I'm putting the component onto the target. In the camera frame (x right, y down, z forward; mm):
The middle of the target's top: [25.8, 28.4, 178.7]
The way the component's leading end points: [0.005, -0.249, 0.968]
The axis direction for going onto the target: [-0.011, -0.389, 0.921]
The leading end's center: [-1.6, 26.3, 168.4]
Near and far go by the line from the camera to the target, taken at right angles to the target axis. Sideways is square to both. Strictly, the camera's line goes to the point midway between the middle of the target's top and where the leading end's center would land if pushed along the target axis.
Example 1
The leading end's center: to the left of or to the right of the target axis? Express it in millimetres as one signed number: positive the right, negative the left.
-26.3
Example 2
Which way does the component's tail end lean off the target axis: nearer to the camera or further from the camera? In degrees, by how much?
nearer, 8.5°
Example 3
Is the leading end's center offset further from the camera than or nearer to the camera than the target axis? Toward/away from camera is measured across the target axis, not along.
nearer
